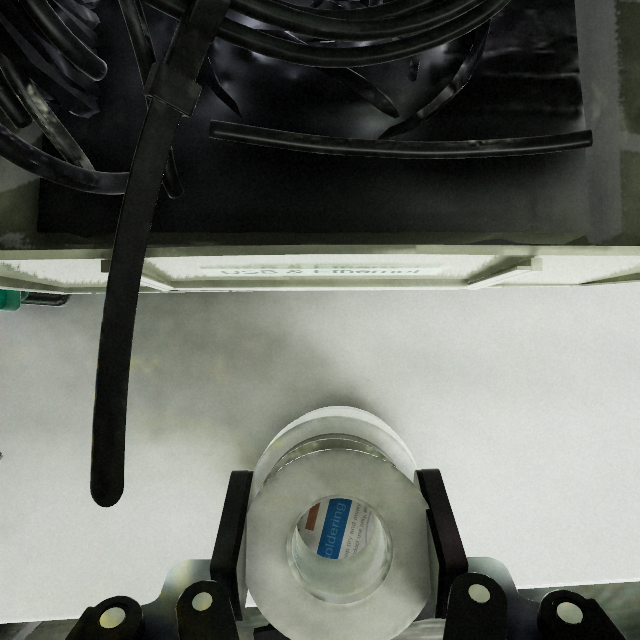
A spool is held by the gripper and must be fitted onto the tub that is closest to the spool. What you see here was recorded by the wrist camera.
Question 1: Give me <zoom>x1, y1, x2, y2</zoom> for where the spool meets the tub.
<zoom>50, 270, 420, 640</zoom>
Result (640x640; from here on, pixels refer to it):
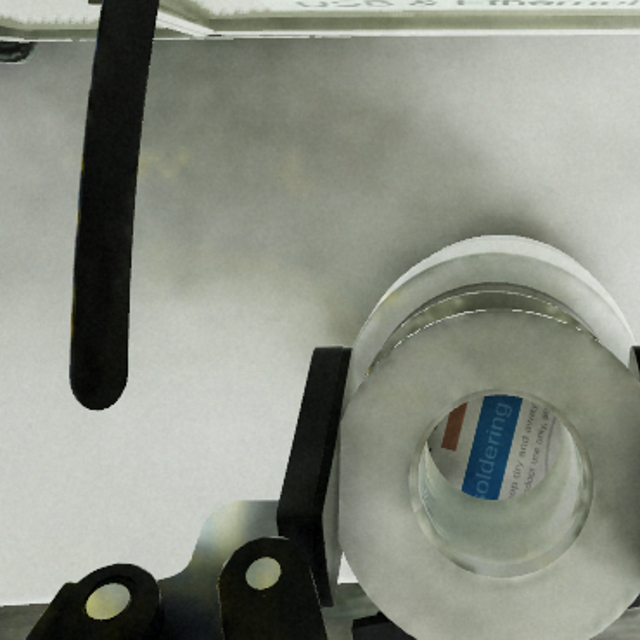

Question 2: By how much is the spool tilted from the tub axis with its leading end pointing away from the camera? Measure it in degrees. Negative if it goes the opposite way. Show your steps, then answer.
Leading end at [493, 429]
30 mm back along its center line: [496, 465]
If it were straight, that would be at [499, 493]
The difference has a component of 26.4 px closer to the camera
At about 6.28 px/mm, that's 26.4 / 6.28 = 4.2 mm
Its tail end leans asin(4.2 / 30) = 8° that way, so its leading end points farther from the camera
Answer: 8

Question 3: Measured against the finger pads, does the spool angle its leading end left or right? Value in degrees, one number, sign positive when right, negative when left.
0
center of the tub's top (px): [493, 416]
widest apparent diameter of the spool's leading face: 285 px
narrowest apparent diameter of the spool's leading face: 276 px
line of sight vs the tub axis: 18°
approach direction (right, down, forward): [0.00, 0.04, 1.00]
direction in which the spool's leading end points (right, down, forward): [0.01, 0.17, 0.98]
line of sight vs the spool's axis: 11°
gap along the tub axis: 7.7 mm
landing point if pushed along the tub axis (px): [492, 416]
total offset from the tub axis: 0.3 mm
